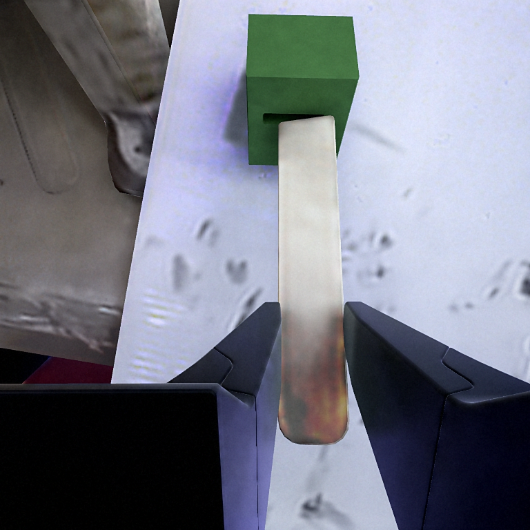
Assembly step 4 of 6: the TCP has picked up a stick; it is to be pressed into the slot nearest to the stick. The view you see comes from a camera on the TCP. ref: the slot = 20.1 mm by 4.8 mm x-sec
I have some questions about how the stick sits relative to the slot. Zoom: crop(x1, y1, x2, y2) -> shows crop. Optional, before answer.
crop(140, 0, 430, 290)
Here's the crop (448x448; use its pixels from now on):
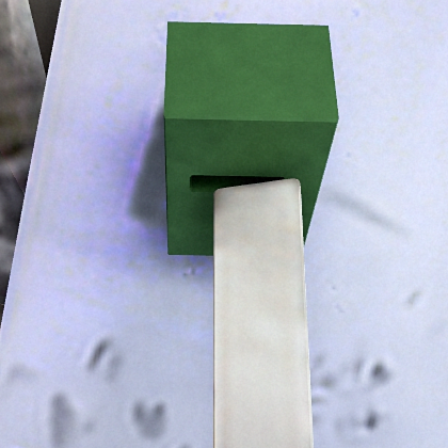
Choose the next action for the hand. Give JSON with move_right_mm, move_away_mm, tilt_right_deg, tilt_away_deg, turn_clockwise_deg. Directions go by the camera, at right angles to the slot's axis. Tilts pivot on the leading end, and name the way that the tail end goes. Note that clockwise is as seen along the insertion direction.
{"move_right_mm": -4.1, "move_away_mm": 2.0, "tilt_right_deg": 0, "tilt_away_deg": -6, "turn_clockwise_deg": 14}
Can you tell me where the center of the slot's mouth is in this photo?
(236, 184)
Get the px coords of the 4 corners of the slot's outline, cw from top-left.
(189, 175), (285, 177), (282, 193), (189, 191)
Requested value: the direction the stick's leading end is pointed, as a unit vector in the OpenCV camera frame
[0.01, -0.95, 0.32]
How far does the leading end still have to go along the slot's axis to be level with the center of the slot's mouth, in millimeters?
2.7 mm
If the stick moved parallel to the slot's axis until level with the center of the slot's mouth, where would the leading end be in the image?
(256, 176)
